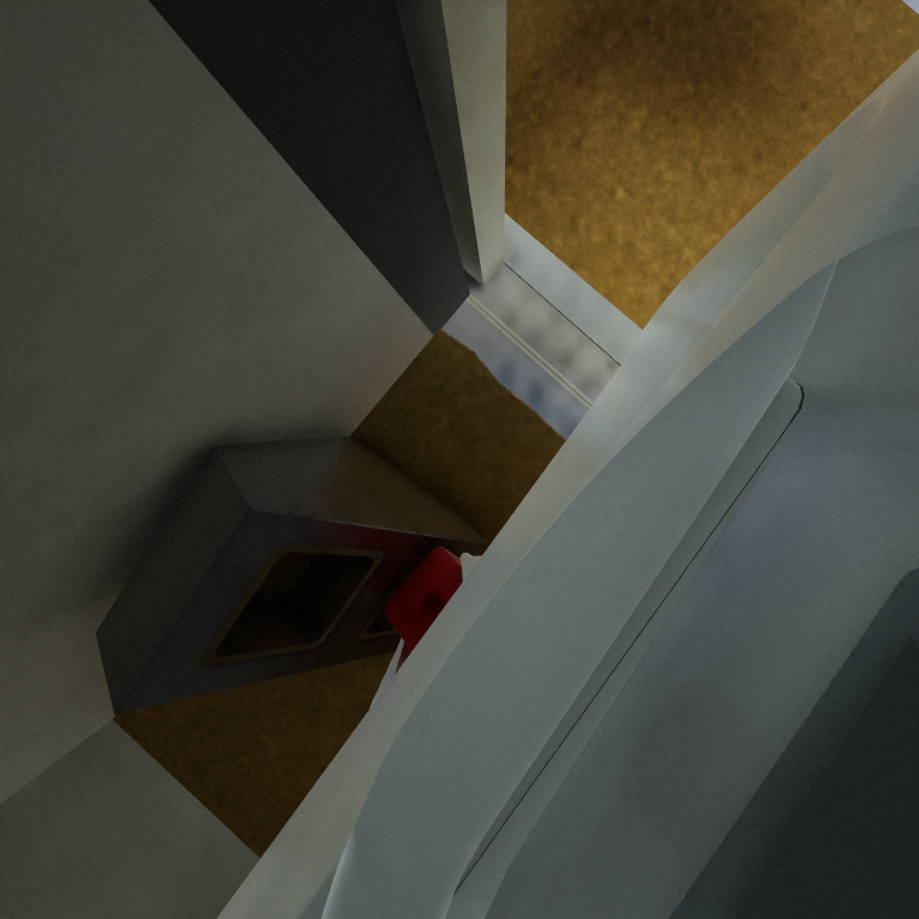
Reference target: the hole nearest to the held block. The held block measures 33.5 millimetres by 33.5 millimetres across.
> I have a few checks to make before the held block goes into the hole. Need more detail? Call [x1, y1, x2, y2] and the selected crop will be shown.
[330, 490, 560, 720]
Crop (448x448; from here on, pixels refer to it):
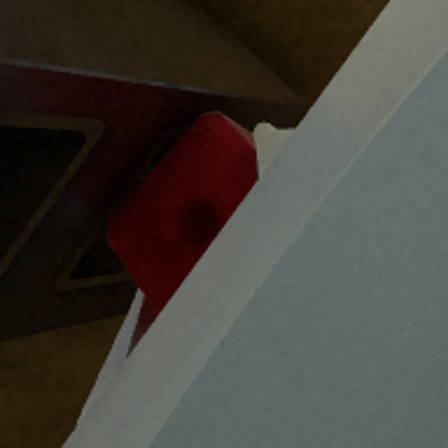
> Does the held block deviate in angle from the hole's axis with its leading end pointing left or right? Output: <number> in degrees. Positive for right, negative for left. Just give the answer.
+1
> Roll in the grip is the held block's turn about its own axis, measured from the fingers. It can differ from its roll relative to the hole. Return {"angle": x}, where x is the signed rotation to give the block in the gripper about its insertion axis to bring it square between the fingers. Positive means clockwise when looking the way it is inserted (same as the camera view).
{"angle": -6}
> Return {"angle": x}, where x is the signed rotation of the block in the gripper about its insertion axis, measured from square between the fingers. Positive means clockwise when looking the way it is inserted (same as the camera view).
{"angle": 6}
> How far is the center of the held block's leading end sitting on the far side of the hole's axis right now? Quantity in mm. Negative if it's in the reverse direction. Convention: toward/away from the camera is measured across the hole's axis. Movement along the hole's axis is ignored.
-11.8
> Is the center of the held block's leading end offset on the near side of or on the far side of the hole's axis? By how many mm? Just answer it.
11.8 mm to the near side
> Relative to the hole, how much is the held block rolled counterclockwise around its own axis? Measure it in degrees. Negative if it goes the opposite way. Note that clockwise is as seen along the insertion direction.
-13
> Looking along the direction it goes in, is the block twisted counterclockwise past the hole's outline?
No.
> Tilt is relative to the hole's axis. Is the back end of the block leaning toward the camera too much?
Yes
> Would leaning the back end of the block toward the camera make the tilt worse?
Yes
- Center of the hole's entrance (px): (171, 207)
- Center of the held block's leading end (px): (193, 185)
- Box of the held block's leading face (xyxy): [95, 101, 277, 259]
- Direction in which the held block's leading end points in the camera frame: [-0.59, -0.46, 0.67]
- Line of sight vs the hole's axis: 66°
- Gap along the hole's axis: 5.0 mm
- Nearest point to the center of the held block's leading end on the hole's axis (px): (185, 222)
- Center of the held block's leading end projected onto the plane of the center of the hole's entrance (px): (179, 169)
